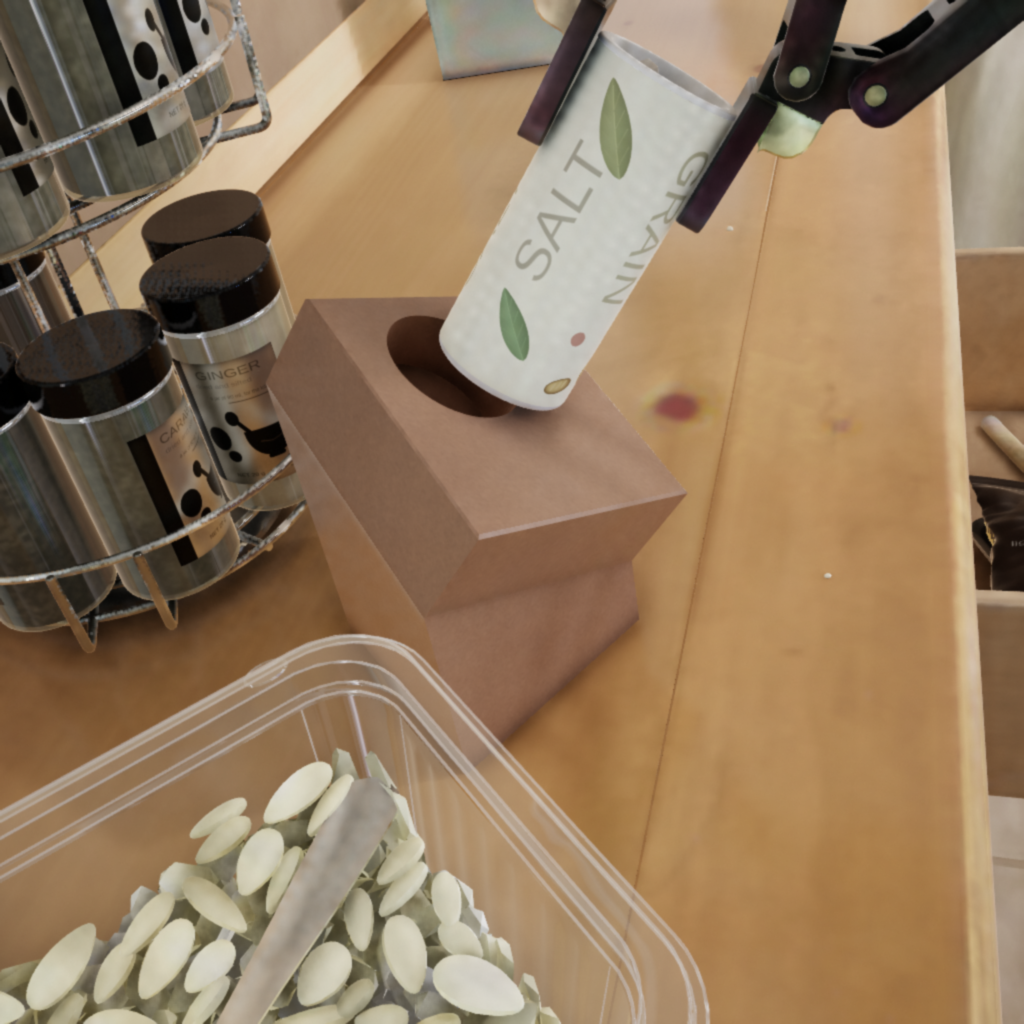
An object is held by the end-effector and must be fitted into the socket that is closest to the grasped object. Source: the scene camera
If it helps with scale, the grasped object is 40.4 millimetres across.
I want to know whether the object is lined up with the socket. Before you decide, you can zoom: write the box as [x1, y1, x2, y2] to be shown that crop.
[280, 0, 880, 600]
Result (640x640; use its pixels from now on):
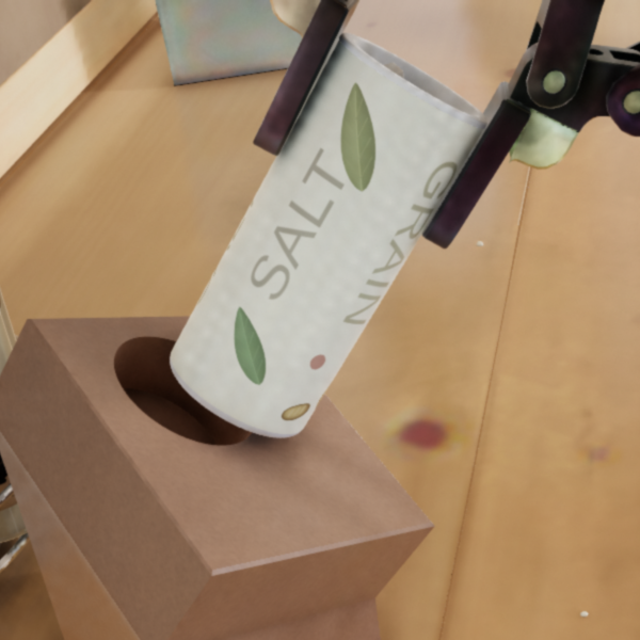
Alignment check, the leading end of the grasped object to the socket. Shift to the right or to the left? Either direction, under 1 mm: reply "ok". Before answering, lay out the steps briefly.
Leading end at (234,395), socket at (186,389)
Gap along the axis ≈ 3.2 mm
Pushed straight in, it lands at (229,403)
Its miss has a component of 44.2 px to the right
Scale that way ≈ 3.78 px/mm
Offset = 44.2 / 3.78 = 11.7 mm
So: left
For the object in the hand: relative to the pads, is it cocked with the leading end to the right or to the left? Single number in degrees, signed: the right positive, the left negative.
-2
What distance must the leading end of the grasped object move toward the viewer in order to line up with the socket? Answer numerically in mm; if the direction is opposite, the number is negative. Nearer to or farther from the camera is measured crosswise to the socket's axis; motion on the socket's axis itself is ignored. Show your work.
Leading end at (234,395), socket at (186,389)
Gap along the axis ≈ 3.2 mm
Pushed straight in, it lands at (229,403)
Its miss has a component of 10.5 px away from the viewer
Scale that way ≈ 1.98 px/mm
Offset = 10.5 / 1.98 = 5.3 mm
So: 5.3
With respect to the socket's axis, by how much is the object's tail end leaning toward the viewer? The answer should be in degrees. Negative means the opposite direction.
-9
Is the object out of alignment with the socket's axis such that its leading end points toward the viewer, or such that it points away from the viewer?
toward
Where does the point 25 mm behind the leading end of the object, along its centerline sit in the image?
(280,316)
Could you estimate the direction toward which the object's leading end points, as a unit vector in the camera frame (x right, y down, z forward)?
[-0.47, 0.76, 0.45]
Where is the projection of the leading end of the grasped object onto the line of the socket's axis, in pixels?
(191,380)
